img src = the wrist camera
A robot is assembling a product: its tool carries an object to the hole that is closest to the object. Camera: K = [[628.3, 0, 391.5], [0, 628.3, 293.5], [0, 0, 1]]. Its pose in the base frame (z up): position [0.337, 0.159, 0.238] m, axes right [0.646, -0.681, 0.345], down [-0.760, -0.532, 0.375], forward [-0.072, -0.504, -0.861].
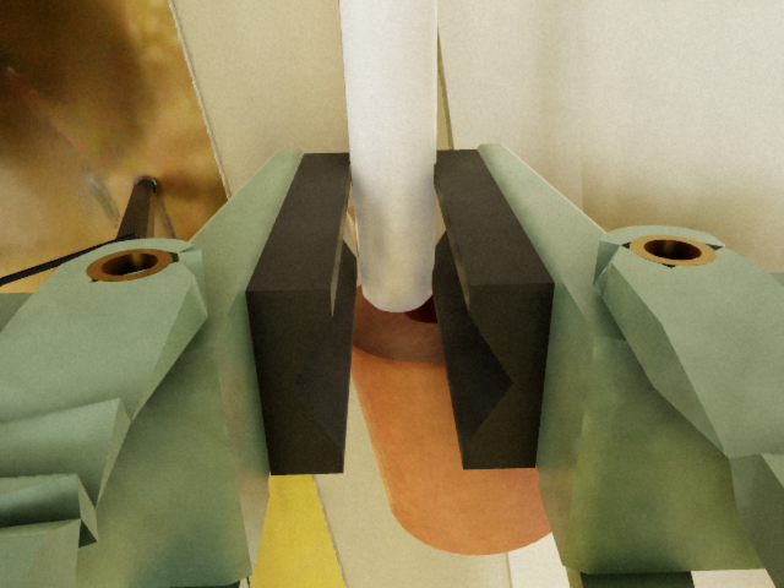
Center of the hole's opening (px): (448, 296)
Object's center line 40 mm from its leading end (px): (389, 49)
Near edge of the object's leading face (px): (400, 316)
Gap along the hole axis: 2.0 mm
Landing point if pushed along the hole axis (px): (400, 305)
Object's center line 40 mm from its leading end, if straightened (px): (342, 51)
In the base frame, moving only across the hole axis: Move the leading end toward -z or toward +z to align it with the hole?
+z
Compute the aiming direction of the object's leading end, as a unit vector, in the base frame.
[-0.65, -0.74, -0.14]
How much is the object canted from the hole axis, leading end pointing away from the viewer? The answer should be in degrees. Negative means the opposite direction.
5
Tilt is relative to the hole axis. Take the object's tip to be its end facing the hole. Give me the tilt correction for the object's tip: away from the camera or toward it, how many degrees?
Toward the camera, 5°
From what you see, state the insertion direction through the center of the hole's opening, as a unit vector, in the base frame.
[-0.56, -0.83, 0.00]
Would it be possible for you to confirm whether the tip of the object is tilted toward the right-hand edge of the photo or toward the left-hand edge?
It is tilted toward the left-hand edge.
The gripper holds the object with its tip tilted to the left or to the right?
The tip is tilted to the left.
